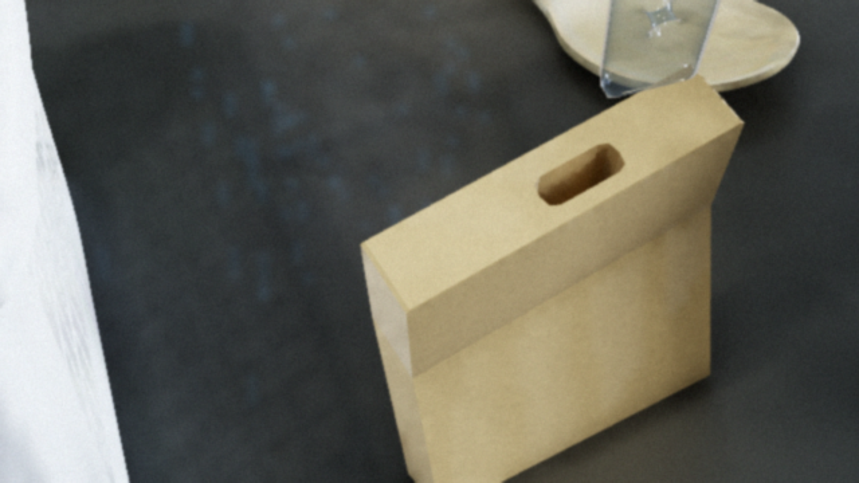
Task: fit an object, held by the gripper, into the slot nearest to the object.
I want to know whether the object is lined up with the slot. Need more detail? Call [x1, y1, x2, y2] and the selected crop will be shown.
[440, 0, 750, 310]
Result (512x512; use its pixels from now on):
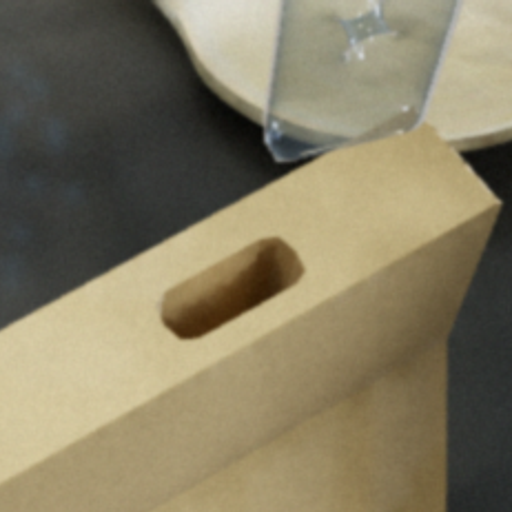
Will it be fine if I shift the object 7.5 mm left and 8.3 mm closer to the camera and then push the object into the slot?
Not yet. Swing the object's rear end 8° farther from the camera, pivoting on its leading end. Turn it 18° counterclockwise, as seen from its rear end. Then make that move, and slide it straight in.
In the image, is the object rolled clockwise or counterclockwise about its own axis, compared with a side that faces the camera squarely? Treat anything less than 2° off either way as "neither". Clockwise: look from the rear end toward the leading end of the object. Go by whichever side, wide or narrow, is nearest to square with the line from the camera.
Counterclockwise
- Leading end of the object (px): (341, 129)
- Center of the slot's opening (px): (230, 287)
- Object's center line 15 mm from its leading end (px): (361, 53)
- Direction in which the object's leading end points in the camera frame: [0.05, 0.33, 0.94]
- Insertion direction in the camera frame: [0.02, 0.46, 0.89]
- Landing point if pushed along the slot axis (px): (313, 238)
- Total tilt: 8°
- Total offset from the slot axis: 11.2 mm
